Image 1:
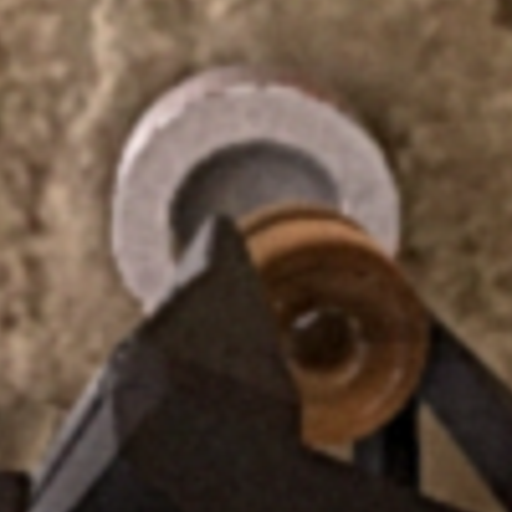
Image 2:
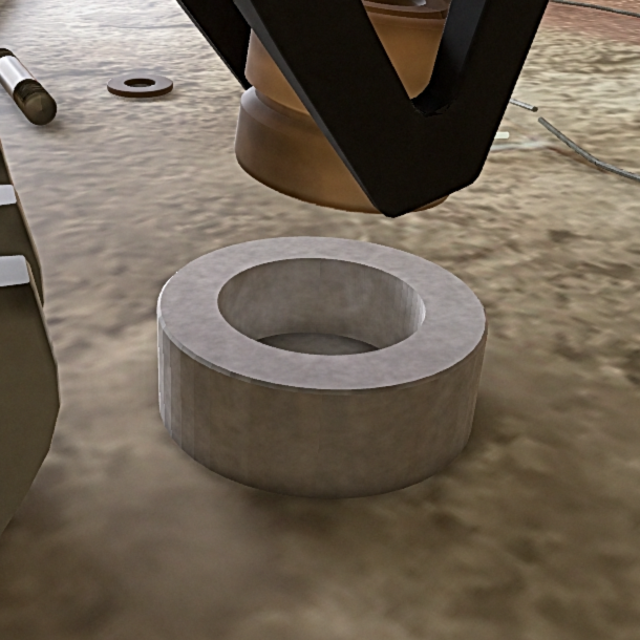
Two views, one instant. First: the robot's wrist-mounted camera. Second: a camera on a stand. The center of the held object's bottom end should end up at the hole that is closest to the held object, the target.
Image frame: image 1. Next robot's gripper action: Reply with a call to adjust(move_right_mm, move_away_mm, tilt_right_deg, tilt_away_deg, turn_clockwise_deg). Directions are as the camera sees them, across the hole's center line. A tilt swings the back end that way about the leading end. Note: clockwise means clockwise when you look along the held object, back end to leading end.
adjust(-3.5, -3.9, -6, 3, 0)
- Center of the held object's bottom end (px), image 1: (291, 293)
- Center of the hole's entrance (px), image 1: (257, 227)
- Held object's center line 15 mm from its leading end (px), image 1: (308, 323)
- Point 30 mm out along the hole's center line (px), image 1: (268, 288)
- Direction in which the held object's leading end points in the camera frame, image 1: [-0.14, -0.23, 0.96]
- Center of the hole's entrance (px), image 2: (320, 302)
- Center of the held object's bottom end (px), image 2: (341, 172)
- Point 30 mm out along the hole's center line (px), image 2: (332, 129)
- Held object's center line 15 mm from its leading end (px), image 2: (362, 74)
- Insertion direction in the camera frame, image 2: [0.00, 0.87, 0.50]
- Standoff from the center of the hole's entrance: 24.9 mm
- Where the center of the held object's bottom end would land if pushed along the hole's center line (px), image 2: (330, 316)
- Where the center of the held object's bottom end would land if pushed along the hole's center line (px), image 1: (279, 242)
